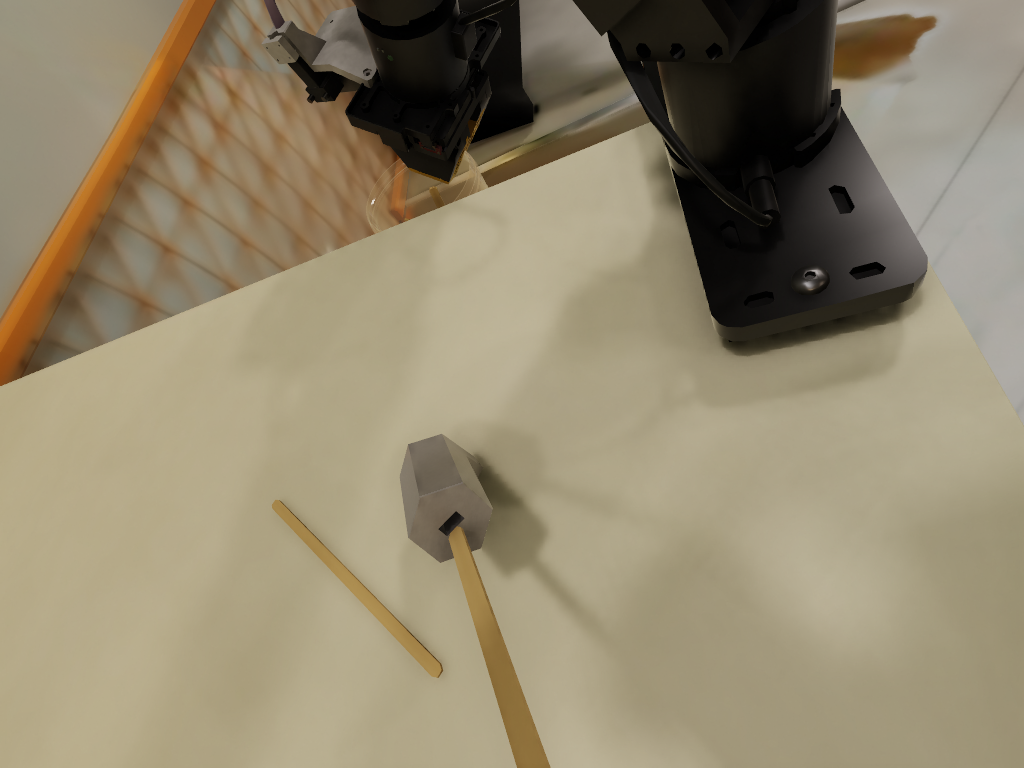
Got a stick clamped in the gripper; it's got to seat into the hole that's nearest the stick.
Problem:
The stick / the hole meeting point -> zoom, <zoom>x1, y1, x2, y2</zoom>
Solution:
<zoom>400, 470, 510, 580</zoom>
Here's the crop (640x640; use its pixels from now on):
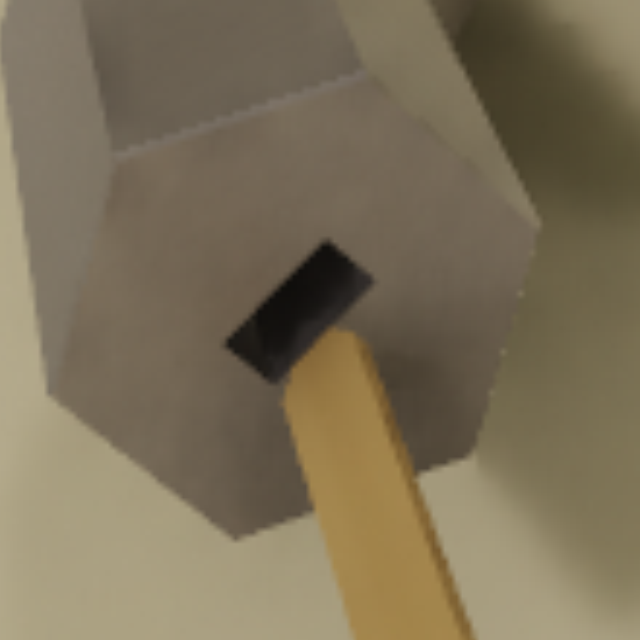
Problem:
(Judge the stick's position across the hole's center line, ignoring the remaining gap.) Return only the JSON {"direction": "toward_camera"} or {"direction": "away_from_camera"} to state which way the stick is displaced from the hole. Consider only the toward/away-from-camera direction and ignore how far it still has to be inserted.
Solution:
{"direction": "away_from_camera"}
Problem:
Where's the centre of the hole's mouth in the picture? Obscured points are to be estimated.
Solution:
x=299, y=312
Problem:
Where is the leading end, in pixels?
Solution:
x=318, y=354
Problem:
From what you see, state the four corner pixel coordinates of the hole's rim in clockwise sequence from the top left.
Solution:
x=325, y=238, x=376, y=281, x=273, y=386, x=222, y=344
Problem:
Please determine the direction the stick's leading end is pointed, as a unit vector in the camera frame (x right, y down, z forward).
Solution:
[-0.26, -0.20, 0.94]
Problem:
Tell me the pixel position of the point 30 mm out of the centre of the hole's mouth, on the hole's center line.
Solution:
x=392, y=602
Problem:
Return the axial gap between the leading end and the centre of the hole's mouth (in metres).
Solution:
0.0014
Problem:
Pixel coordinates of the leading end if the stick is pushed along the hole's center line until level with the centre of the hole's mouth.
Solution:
x=315, y=343
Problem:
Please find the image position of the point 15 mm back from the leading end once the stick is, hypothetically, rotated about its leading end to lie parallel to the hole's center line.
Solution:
x=362, y=491
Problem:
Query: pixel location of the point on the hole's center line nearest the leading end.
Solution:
x=303, y=323
